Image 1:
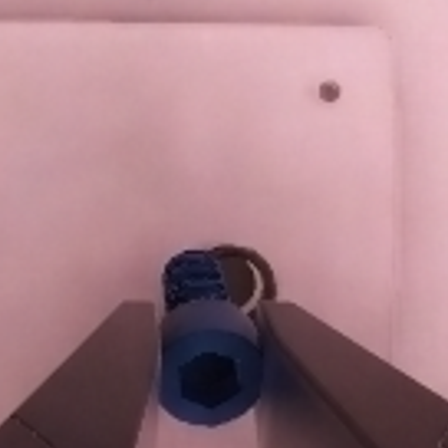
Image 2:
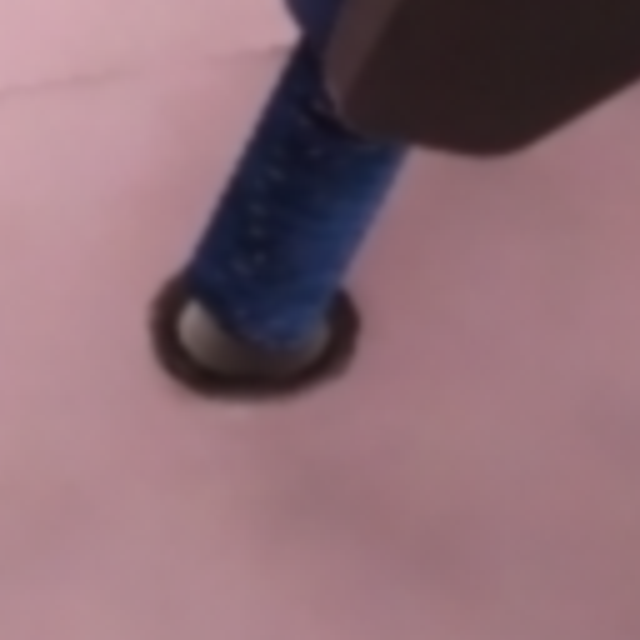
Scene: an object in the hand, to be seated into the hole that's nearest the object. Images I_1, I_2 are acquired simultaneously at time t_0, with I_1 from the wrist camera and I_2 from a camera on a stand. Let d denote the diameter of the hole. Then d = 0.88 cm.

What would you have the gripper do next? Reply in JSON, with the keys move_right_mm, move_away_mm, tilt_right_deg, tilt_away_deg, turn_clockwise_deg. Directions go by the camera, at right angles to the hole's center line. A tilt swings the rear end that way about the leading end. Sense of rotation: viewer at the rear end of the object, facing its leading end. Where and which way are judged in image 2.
{"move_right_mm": 0.4, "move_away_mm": 6.7, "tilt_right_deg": -19, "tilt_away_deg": -9, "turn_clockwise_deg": 0}
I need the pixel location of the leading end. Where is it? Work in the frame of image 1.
(192, 275)
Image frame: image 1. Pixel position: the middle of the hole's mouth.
(232, 287)
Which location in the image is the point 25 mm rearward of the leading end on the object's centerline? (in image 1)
(207, 366)
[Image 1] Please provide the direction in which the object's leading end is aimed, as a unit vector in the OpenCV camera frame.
[0.01, -0.20, 0.98]
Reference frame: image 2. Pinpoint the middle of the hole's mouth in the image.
(253, 326)
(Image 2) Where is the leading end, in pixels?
(248, 302)
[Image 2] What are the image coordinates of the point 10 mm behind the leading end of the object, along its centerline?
(316, 168)
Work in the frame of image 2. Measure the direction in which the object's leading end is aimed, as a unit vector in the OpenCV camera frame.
[-0.30, 0.74, 0.60]
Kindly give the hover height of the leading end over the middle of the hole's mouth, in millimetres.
8.6 mm
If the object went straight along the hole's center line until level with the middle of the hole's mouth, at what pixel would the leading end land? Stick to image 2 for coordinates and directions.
(242, 407)
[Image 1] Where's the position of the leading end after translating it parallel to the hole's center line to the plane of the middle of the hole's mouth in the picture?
(189, 271)
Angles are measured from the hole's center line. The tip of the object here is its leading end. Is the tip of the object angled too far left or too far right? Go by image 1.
Too far left
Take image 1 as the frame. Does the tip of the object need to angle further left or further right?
Further right
